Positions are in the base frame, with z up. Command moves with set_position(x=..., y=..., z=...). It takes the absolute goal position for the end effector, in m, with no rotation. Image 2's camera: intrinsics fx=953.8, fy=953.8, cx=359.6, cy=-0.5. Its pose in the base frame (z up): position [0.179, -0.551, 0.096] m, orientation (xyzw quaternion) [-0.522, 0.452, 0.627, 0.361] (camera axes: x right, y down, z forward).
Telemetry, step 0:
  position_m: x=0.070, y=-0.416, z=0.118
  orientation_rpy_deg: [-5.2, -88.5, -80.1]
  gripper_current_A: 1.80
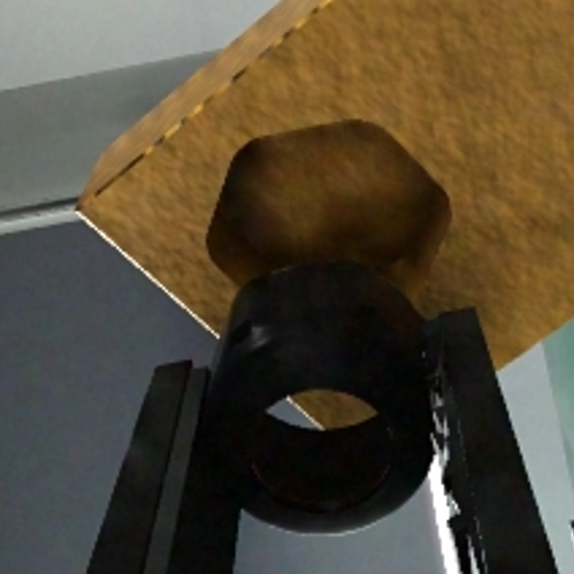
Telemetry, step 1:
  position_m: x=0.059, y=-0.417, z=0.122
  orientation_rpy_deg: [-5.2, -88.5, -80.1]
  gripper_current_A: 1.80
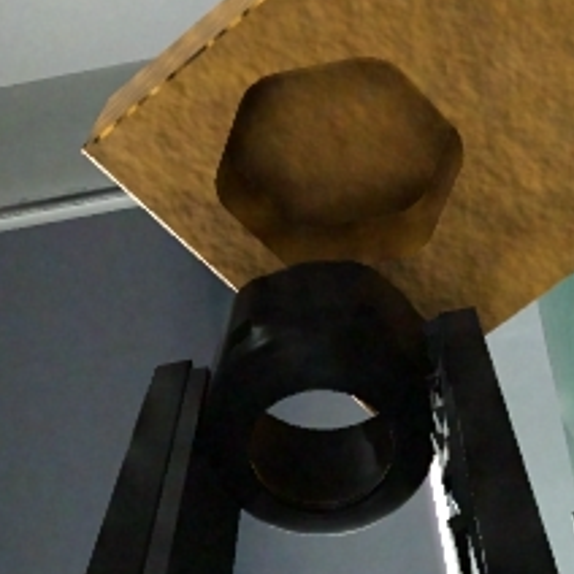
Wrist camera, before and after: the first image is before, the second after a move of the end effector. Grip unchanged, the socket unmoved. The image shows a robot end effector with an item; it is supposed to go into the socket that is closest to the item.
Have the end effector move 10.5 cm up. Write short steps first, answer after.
Now at x=0.059, y=-0.417, z=0.122
Move by x=0.000, y=0.000, z=0.105
x: 0.059 + 0.000 = 0.059
y: -0.417 + 0.000 = -0.417
z: 0.122 + 0.105 = 0.227
So: set_position(x=0.059, y=-0.417, z=0.227)
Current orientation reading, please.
[-5.2, -88.5, -80.1]
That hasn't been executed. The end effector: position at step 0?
x=0.070, y=-0.416, z=0.118
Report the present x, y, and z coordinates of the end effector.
x=0.059, y=-0.417, z=0.122
